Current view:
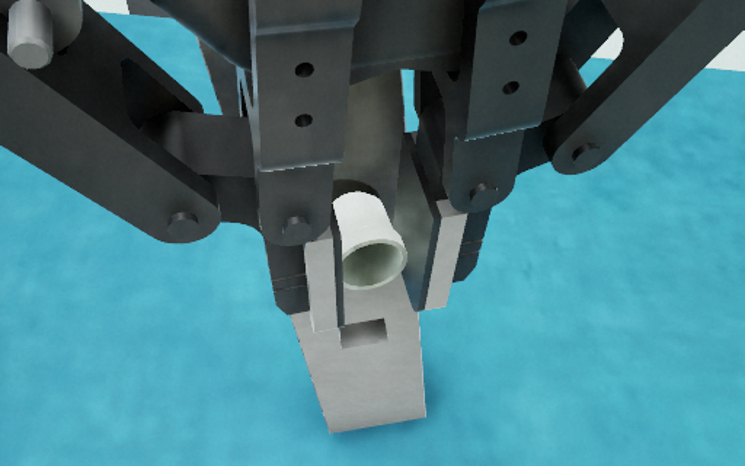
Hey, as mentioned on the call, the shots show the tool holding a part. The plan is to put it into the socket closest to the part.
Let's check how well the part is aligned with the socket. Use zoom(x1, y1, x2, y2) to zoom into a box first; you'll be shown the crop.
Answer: zoom(230, 100, 410, 280)
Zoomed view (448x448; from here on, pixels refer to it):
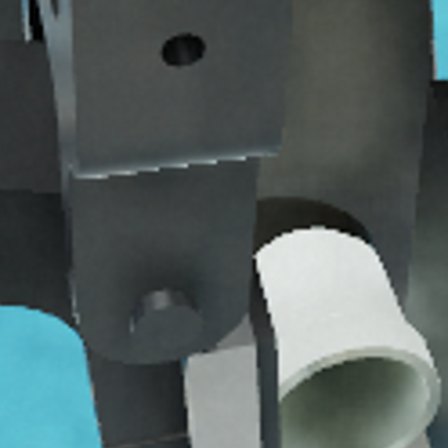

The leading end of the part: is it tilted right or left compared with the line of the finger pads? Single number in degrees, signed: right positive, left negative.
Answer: -1

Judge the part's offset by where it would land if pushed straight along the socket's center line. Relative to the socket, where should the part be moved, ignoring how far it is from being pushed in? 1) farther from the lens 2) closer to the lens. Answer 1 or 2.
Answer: 1

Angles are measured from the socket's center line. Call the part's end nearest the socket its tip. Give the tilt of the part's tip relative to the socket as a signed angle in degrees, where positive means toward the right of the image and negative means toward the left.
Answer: -7°

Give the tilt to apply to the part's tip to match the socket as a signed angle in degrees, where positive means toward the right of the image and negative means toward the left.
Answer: +7°

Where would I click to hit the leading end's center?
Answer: [303, 275]

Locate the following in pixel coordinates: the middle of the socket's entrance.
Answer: [270, 270]

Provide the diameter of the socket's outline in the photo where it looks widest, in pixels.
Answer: 214

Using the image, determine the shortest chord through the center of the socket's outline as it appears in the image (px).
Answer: 137

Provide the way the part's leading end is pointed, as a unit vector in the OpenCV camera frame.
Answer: [-0.26, -0.73, 0.63]

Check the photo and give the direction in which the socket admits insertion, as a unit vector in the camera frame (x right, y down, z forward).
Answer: [-0.14, -0.79, 0.59]

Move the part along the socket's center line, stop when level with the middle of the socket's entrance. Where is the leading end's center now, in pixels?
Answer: [297, 241]

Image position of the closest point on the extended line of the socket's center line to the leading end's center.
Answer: [275, 303]

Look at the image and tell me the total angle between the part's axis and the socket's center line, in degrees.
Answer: 8
